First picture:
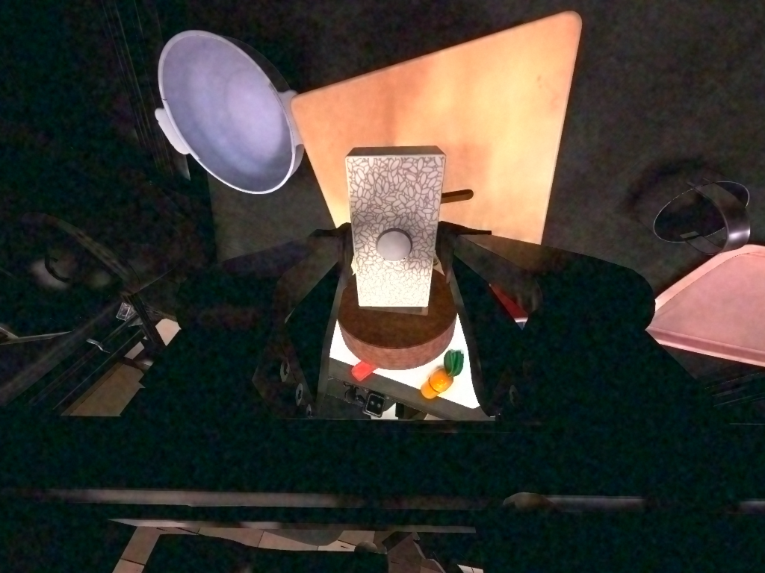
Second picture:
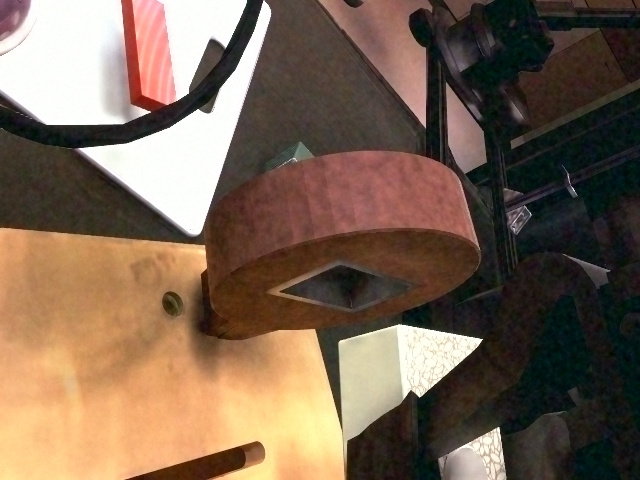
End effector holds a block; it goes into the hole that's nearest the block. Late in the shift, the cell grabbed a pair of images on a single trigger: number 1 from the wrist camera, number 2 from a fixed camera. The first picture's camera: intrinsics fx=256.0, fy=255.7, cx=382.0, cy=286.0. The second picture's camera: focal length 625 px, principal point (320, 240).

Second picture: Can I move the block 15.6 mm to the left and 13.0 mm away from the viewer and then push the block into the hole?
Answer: No. Tilt the block's rear end 7 deg to the right, pivoting on its leading end. Roll it 10 deg clockwise, as seen from its rear end. Then make that move, and guide it straight in.
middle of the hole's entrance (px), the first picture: (395, 296)
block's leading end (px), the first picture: (393, 293)
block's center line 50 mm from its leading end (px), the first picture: (394, 202)
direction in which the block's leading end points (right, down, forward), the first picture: [0.01, 0.81, 0.58]
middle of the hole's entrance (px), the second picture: (346, 289)
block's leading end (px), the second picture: (413, 339)
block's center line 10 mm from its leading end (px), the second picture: (417, 378)
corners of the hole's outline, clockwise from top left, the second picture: (277, 291), (340, 264), (410, 286), (352, 309)
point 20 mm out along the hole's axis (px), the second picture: (358, 354)
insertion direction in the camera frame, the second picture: [-0.15, -0.90, 0.40]
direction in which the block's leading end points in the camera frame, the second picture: [-0.04, -0.93, 0.36]
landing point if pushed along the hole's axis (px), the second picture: (396, 264)
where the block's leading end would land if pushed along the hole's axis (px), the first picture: (394, 320)

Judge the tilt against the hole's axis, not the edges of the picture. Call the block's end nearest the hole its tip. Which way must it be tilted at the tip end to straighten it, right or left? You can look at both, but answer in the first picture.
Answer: right

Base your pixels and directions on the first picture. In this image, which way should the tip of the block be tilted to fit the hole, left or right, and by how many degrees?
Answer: Right, 4 degrees
